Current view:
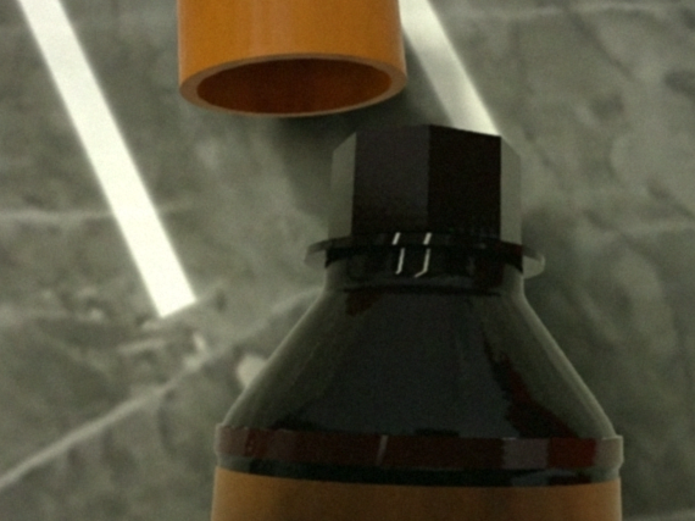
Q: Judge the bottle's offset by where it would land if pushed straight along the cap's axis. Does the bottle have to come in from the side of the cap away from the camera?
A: No
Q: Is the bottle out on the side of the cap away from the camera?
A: No
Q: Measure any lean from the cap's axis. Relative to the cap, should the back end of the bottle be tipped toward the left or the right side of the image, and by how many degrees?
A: Toward the right side, 7 degrees
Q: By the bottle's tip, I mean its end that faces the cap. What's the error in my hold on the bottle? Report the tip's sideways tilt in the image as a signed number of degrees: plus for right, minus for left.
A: 7°
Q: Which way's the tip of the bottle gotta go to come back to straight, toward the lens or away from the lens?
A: Toward
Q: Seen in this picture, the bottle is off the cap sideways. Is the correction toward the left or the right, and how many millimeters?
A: Toward the left, 15.6 mm
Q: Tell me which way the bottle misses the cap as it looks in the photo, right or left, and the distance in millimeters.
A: Right, 15.6 millimeters
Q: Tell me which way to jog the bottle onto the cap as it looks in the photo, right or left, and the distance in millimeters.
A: Left, 15.6 millimeters
